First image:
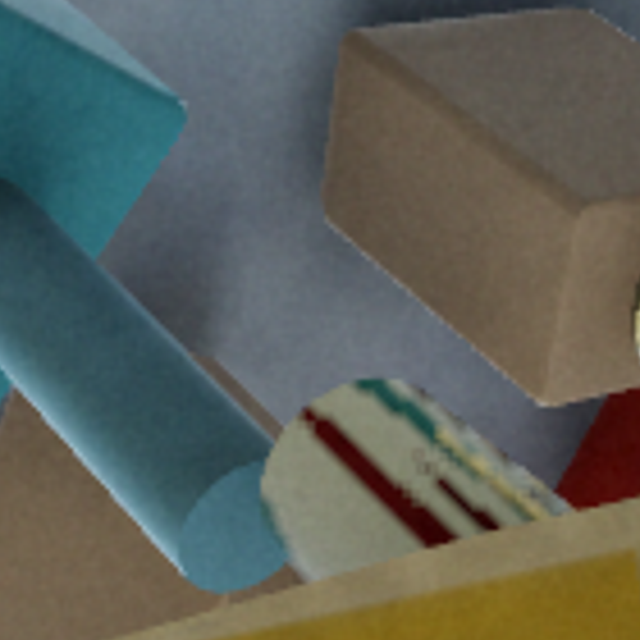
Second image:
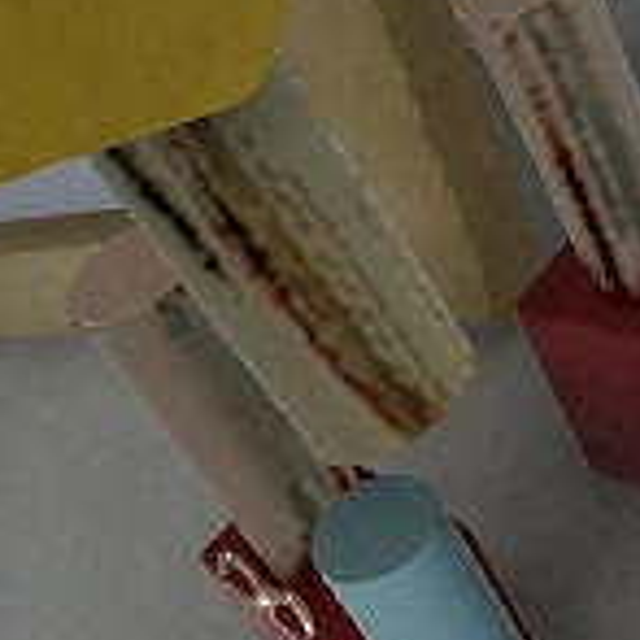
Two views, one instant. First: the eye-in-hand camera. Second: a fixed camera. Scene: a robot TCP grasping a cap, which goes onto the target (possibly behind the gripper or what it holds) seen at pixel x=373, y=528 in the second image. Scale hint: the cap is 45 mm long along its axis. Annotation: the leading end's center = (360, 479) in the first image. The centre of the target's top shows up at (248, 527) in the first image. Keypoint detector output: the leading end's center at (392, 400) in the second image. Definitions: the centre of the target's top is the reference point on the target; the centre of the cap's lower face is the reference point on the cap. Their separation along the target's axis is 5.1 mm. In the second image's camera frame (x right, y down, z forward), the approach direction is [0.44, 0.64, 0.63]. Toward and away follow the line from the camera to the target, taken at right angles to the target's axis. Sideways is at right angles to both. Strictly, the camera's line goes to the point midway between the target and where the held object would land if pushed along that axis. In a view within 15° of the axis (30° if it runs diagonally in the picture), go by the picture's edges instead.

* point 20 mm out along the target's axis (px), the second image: (229, 309)

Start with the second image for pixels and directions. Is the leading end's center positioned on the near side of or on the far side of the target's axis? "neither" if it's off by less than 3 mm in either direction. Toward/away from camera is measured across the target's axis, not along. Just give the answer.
far side
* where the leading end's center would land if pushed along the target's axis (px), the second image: (423, 451)

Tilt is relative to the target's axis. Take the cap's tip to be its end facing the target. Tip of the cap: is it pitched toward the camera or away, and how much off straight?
Toward, 12°

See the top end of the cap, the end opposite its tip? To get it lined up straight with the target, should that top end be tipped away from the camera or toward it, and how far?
Toward the camera, 12 degrees.

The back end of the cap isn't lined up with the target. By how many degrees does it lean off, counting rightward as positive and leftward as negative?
-4°

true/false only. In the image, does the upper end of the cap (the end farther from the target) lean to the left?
true
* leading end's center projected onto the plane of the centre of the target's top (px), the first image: (313, 434)
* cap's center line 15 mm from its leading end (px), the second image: (266, 222)
